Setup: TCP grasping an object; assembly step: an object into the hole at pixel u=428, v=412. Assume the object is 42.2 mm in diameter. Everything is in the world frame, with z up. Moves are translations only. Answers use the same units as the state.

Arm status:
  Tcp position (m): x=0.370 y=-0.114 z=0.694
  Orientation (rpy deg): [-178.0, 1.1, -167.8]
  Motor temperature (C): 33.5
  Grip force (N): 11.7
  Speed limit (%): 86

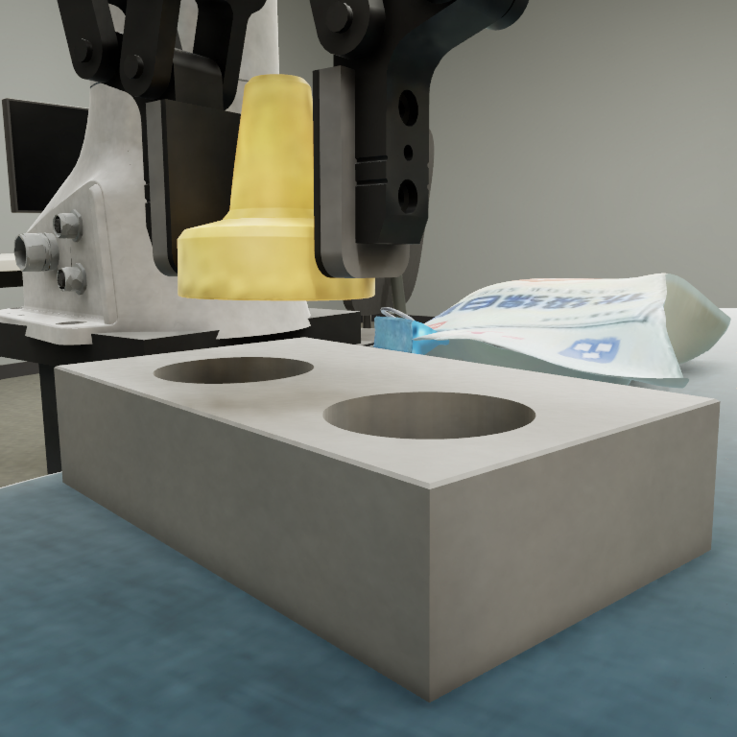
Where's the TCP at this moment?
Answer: x=0.370 y=-0.114 z=0.694
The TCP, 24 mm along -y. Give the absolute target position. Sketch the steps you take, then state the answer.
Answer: Now at x=0.370 y=-0.114 z=0.694
Move by x=0.000 y=-0.024 z=0.000
x: 0.370 + 0.000 = 0.370
y: -0.114 - 0.024 = -0.138
z: 0.694 + 0.000 = 0.694
So: x=0.370 y=-0.138 z=0.694
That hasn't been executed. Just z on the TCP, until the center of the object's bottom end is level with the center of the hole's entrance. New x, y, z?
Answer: x=0.370 y=-0.114 z=0.671
